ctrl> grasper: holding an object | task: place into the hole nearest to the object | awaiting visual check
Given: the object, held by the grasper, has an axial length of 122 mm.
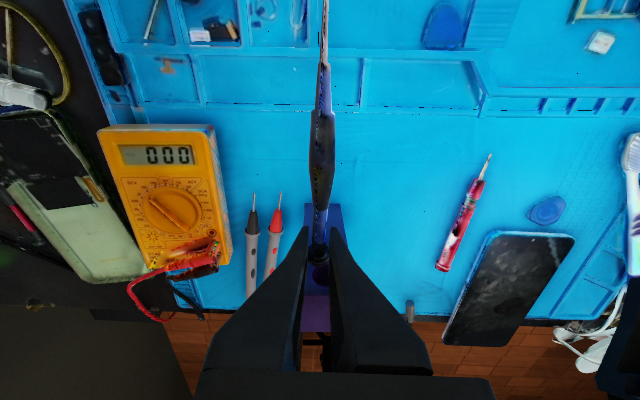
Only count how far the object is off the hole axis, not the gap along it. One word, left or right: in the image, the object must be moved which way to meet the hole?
right

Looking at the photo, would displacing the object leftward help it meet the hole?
No

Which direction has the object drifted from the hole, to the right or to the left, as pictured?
It has drifted to the left.

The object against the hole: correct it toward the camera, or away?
toward the camera

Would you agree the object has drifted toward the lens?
No

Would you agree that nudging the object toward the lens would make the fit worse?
No

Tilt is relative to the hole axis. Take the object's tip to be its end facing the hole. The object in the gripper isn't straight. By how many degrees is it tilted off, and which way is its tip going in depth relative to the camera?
11°, tip away from the camera

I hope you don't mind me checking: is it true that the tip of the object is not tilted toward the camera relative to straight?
Yes
